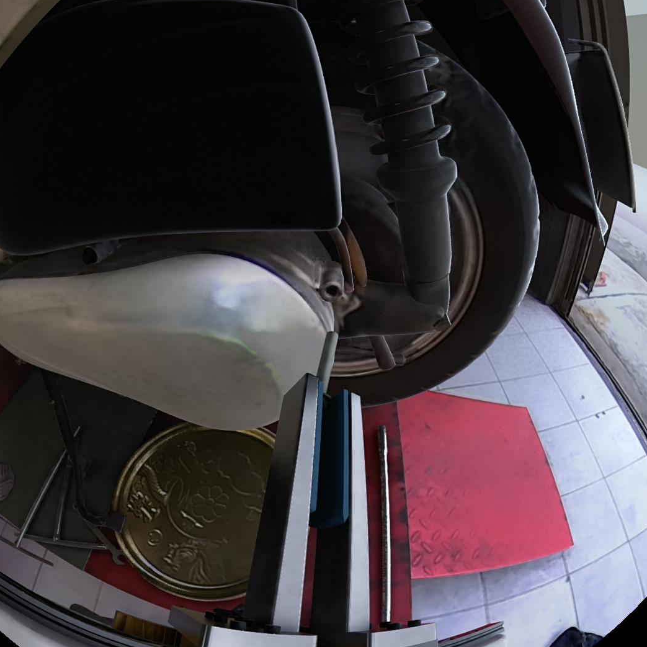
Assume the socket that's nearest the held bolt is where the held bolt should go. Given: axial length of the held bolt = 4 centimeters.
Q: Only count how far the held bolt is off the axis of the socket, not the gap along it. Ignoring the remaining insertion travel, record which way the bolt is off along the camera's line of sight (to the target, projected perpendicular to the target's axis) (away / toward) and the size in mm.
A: Toward, 2.4 mm
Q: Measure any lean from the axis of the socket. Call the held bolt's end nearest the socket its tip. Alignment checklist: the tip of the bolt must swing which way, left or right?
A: left
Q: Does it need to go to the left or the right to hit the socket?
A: left
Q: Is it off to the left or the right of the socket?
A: right
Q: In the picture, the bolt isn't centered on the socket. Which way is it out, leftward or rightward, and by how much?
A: Rightward, 2.2 mm
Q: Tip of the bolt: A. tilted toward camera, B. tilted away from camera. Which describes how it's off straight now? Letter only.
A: A
